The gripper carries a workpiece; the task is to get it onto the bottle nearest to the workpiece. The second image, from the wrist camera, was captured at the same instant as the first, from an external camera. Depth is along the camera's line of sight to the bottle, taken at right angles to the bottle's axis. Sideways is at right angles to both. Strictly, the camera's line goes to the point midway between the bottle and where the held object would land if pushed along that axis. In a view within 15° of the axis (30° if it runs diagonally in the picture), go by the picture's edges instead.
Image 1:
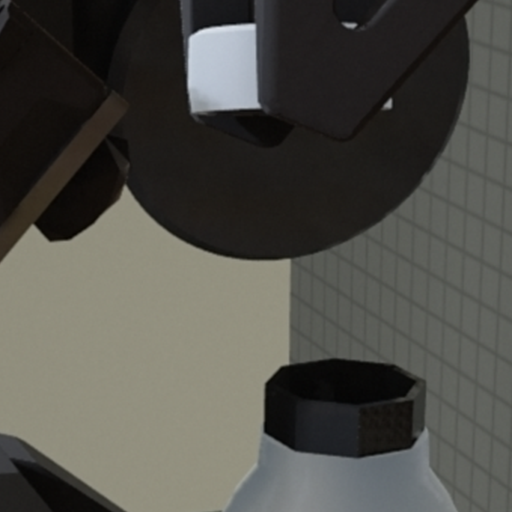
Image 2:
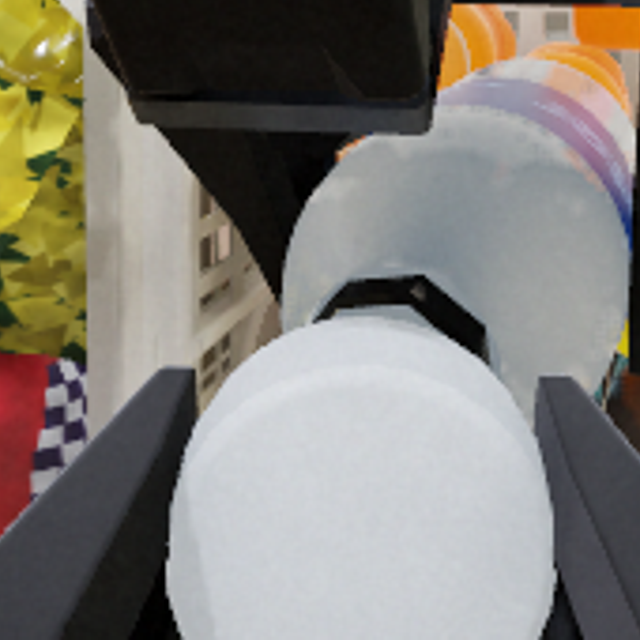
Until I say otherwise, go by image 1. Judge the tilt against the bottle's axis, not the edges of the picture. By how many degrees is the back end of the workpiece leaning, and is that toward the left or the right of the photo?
3°, toward the left.

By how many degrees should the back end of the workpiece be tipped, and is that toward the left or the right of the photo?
3°, toward the right.

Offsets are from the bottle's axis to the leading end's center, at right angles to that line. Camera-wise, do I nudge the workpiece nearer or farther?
nearer

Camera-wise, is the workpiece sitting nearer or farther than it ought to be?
farther

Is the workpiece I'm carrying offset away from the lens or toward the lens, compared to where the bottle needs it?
It's offset away from the lens.

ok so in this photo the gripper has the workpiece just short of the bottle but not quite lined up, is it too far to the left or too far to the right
too far to the left

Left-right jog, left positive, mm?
-8.7 mm

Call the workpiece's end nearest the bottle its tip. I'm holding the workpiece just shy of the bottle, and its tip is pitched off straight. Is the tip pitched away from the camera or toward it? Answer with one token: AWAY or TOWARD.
TOWARD
